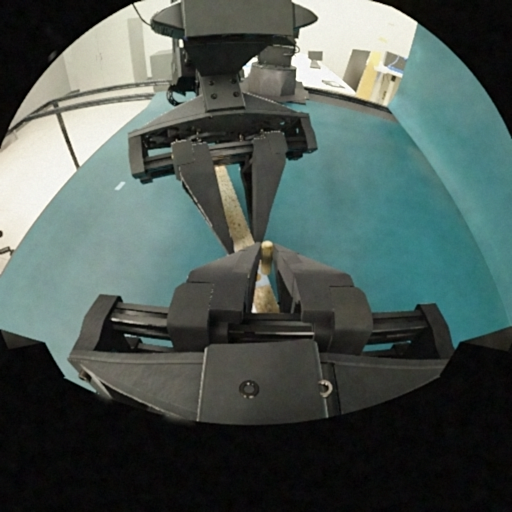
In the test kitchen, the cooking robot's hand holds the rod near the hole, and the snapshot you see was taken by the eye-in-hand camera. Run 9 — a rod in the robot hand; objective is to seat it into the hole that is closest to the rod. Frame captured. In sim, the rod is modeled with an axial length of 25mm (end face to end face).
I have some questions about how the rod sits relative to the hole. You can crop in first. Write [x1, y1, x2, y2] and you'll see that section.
[210, 220, 310, 320]
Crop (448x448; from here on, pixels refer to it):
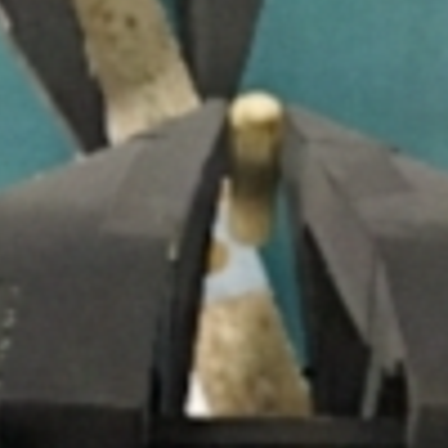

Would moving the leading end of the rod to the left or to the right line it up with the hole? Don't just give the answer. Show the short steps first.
Bottom at x=249, y=234, hole at x=206, y=255
Gap along the axis ≈ 8.3 mm
Pushed straight in, it lands at x=245, y=261
Its miss has a component of 39.2 px to the right
Scale that way ≈ 6.0 px/mm
Offset = 39.2 / 6.0 = 6.5 mm
So: left

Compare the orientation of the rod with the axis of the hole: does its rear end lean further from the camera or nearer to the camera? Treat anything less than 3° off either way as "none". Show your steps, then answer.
Bottom at x=249, y=234
20 mm back along its center line: x=256, y=134
If it were straight, that would be at x=263, y=160
The difference has a component of 28.1 px further from the camera
At about 5.35 px/mm, that's 28.1 / 5.35 = 5.3 mm
Its rear end leans asin(5.3 / 20) = 15° that way, so its bottom points nearer to the camera
So: further

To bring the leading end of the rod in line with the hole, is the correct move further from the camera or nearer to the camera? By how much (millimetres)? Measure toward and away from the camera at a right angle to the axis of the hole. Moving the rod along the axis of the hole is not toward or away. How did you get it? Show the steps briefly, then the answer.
Bottom at x=249, y=234, hole at x=206, y=255
Gap along the axis ≈ 8.3 mm
Pushed straight in, it lands at x=245, y=261
Its miss has a component of 0.3 px nearer to the camera
Scale that way ≈ 5.09 px/mm
Offset = 0.3 / 5.09 = 0.1 mm
So: further, 0.1 mm
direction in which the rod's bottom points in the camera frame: [-0.02, 0.79, 0.61]
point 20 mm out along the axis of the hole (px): x=214, y=186
